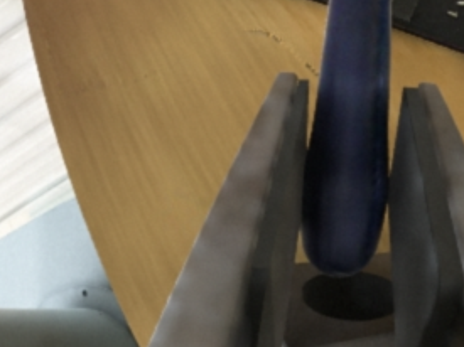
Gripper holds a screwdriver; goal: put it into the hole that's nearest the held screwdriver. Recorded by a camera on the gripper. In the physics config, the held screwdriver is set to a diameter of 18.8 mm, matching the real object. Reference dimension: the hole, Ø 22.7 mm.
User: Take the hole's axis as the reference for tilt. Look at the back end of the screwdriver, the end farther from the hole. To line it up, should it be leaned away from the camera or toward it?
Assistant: Away

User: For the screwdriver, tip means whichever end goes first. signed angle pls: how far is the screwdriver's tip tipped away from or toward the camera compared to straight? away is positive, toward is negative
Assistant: +4°

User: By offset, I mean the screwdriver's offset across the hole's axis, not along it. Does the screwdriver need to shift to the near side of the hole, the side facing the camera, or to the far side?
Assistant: near

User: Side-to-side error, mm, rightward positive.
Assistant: -4 mm
